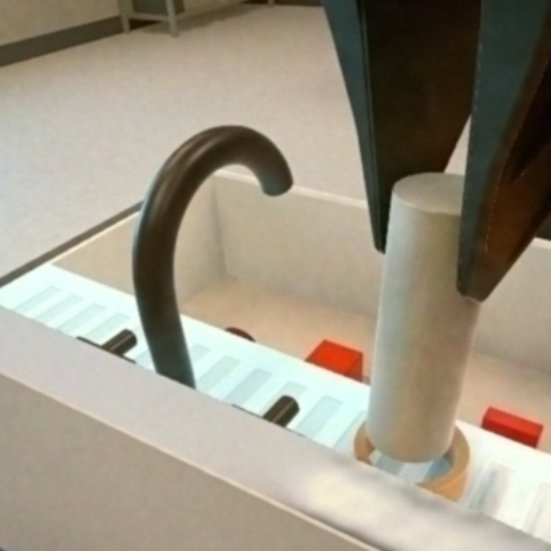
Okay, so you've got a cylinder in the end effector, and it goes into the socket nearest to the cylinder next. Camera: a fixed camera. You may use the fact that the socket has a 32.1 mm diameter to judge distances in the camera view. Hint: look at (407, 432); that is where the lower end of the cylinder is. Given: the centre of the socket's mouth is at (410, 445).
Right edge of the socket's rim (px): (458, 451)
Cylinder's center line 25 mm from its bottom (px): (417, 376)
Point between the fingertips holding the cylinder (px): (428, 276)
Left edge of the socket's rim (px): (364, 439)
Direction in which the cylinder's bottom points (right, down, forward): [-0.01, 0.83, 0.56]
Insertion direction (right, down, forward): [0.06, 0.81, 0.59]
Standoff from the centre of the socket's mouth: 7.4 mm
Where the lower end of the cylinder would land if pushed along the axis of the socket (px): (406, 447)

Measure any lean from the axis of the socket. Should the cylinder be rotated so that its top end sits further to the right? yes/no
no

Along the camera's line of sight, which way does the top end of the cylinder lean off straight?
Away from the camera

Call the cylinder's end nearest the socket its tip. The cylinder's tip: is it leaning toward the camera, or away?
toward

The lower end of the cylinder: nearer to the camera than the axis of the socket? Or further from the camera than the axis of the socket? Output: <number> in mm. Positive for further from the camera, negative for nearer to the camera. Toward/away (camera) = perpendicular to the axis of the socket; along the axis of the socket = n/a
-1.1

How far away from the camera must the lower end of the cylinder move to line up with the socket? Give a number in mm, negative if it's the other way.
1.1
